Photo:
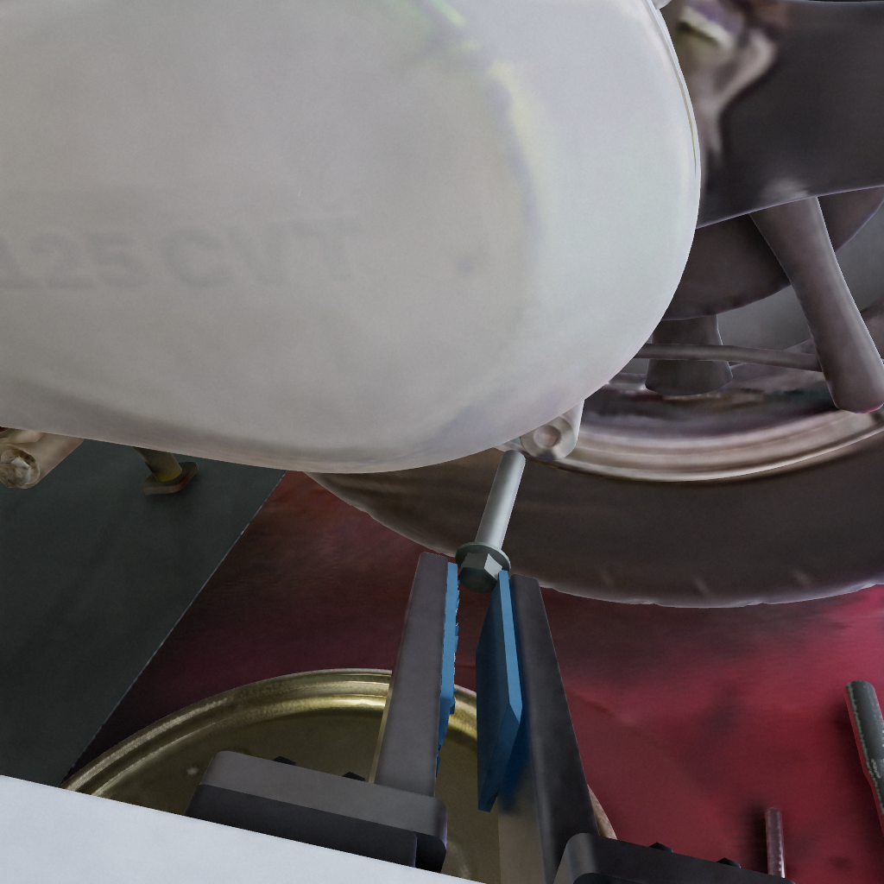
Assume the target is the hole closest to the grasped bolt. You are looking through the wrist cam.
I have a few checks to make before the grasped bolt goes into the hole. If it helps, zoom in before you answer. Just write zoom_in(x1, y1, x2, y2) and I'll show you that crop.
zoom_in(430, 420, 600, 590)
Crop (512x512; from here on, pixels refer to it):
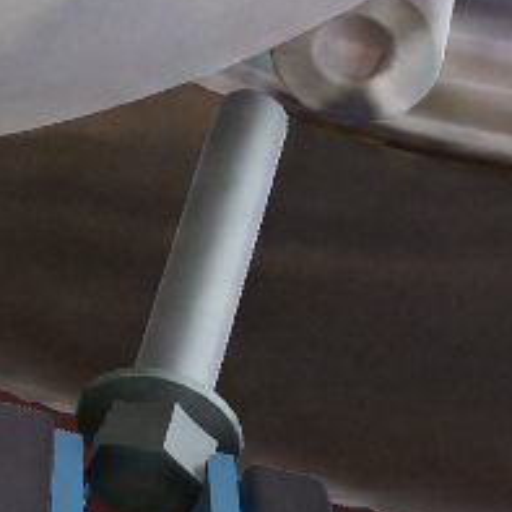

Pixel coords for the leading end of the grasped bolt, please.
(252, 113)

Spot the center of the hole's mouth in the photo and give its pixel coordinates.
(354, 50)

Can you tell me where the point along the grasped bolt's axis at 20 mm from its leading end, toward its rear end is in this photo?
(201, 287)

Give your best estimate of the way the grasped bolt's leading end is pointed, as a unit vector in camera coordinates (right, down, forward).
[0.26, -0.64, 0.72]

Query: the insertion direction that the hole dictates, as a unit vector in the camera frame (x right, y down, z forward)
[0.21, -0.50, 0.84]

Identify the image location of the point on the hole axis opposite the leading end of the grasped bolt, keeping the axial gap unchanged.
(332, 153)

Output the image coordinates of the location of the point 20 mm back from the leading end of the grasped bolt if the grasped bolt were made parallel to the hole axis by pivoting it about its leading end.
(216, 250)

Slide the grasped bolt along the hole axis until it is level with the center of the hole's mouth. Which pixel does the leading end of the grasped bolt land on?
(279, 12)

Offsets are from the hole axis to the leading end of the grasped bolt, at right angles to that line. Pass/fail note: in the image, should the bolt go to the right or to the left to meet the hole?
To the right

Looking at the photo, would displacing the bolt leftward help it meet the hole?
No

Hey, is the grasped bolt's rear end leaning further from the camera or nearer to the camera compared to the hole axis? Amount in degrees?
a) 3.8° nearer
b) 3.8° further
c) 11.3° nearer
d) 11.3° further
d

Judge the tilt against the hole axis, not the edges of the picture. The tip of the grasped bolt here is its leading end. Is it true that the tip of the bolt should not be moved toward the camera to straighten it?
Yes

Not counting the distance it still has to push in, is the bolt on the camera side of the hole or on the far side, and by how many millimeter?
On the camera side, 2.0 mm.

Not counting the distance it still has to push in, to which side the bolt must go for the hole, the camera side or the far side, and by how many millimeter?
To the far side, 2.0 mm.

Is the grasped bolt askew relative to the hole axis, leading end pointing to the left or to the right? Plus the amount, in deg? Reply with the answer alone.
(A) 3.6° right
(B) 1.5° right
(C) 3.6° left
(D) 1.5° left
B

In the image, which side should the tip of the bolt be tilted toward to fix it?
Left
